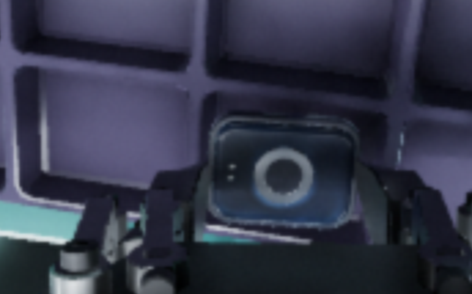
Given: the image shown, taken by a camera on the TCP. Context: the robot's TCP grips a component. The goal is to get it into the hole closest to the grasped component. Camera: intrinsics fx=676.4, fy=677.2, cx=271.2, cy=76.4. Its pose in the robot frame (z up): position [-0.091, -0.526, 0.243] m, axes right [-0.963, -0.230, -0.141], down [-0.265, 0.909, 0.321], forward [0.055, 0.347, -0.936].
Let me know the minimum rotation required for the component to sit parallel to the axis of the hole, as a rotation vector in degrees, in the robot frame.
[-8, 8, 0]

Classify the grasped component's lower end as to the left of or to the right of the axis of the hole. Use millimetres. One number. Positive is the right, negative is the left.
-2.5

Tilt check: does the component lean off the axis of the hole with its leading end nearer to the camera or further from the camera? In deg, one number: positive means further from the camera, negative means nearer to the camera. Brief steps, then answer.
Leading end at [282, 165]
10 mm back along its center line: [283, 175]
If it were straight, that would be at [278, 178]
The difference has a component of 3.8 px nearer to the camera
At about 2.66 px/mm, that's 3.8 / 2.66 = 1.4 mm
Its rear end leans asin(1.4 / 10) = 8° that way, so its leading end points further from the camera
Answer: 8

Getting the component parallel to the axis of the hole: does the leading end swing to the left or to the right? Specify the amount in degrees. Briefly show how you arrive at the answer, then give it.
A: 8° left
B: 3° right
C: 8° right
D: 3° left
Leading end at [282, 165]
10 mm back along its center line: [283, 175]
If it were straight, that would be at [278, 178]
The difference has a component of 4.1 px to the right
At about 2.99 px/mm, that's 4.1 / 2.99 = 1.4 mm
Its rear end leans asin(1.4 / 10) = 8° that way, so its leading end points to the left
Answer: C

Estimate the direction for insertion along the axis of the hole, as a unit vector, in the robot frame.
[0.00, 0.00, -1.00]

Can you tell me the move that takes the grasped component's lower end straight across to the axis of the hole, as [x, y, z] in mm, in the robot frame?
[-2.5, 7.0, 0.0]

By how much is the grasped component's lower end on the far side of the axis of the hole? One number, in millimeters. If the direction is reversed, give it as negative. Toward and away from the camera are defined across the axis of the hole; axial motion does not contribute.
-7.1

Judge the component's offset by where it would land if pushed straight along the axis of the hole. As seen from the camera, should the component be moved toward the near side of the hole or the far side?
far

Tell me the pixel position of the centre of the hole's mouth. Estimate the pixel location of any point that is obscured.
[287, 172]

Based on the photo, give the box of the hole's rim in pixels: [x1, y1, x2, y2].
[193, 88, 392, 252]

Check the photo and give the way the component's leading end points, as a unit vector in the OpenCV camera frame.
[-0.02, -0.22, 0.98]

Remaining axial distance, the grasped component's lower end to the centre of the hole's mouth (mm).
9.7 mm

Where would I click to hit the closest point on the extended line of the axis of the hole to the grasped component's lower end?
[284, 184]

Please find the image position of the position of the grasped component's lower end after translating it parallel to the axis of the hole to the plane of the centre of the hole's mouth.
[285, 153]
